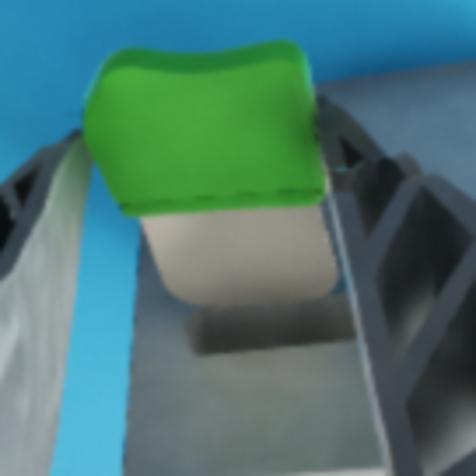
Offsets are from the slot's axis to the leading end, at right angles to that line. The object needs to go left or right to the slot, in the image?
Right
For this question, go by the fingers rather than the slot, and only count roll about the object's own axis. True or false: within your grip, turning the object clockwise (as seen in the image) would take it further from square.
True
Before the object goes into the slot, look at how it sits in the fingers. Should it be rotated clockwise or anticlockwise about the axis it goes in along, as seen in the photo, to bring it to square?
It should be rotated anticlockwise.
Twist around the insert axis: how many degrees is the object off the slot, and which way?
5°, clockwise
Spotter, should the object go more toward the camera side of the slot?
Yes
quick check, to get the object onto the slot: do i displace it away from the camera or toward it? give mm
toward the camera, 4 mm
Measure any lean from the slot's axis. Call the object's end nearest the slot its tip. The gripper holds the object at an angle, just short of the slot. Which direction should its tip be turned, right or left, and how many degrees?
Left, 2 degrees
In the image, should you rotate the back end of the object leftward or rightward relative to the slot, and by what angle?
Rightward, 2°
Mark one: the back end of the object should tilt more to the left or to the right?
right
